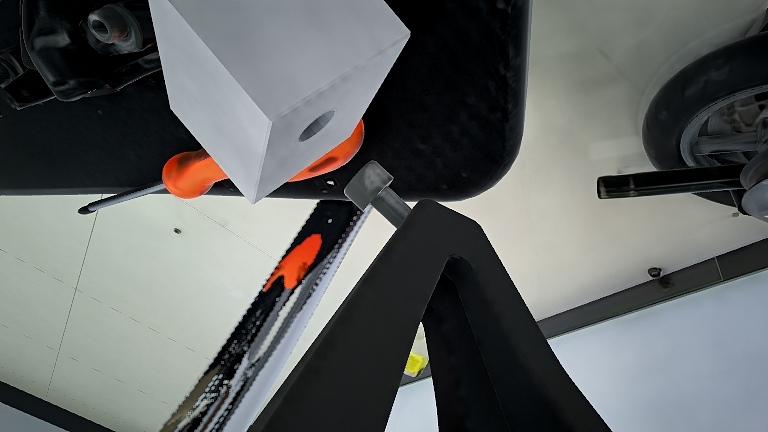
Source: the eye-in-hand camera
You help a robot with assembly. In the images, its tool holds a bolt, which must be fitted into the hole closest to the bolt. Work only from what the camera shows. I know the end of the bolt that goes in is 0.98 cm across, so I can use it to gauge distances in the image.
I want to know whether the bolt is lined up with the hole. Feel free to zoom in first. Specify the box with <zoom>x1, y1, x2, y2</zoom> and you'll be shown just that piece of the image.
<zoom>230, 30, 430, 230</zoom>
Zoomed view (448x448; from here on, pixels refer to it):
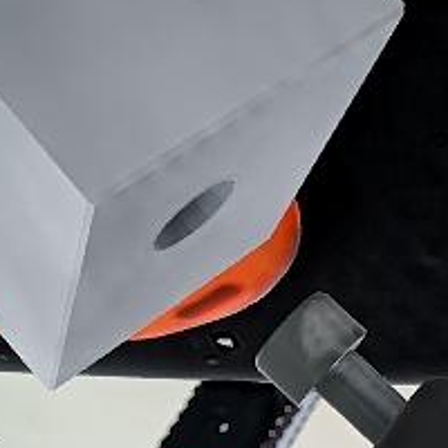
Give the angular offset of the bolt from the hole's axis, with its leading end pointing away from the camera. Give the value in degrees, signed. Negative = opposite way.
1
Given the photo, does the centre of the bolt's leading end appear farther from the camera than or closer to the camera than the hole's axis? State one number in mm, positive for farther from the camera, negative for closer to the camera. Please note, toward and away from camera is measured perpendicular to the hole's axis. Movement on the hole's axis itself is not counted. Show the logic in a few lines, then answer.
Leading end at (286, 326), hole at (194, 215)
Gap along the axis ≈ 14.4 mm
Pushed straight in, it lands at (188, 210)
Its miss has a component of 7.1 px closer to the camera
Scale that way ≈ 2.57 px/mm
Offset = 7.1 / 2.57 = 2.8 mm
=> -2.8
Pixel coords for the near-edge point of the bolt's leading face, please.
(282, 321)
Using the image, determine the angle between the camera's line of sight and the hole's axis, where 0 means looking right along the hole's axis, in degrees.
76°
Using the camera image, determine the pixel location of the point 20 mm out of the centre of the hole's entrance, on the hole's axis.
(325, 371)
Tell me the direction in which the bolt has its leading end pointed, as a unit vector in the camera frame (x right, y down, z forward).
[-0.73, -0.68, 0.01]
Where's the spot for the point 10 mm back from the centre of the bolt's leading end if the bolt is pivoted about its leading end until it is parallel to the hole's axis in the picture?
(354, 406)
